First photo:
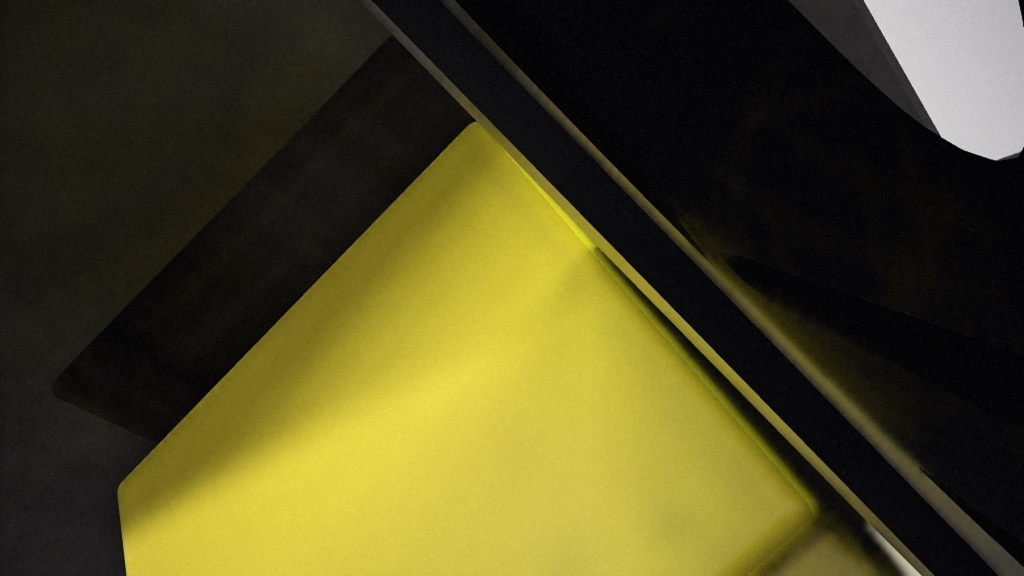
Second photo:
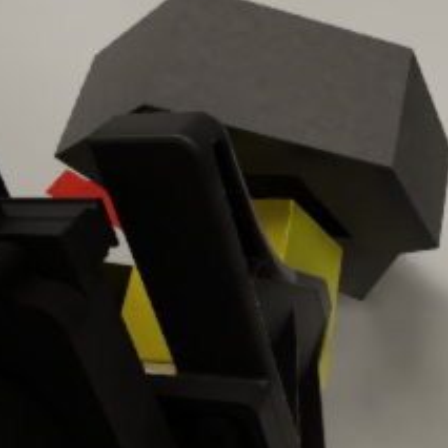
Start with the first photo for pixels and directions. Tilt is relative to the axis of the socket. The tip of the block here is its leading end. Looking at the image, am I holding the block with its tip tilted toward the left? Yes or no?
Yes

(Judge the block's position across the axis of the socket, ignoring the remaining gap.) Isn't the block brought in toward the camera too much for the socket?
No
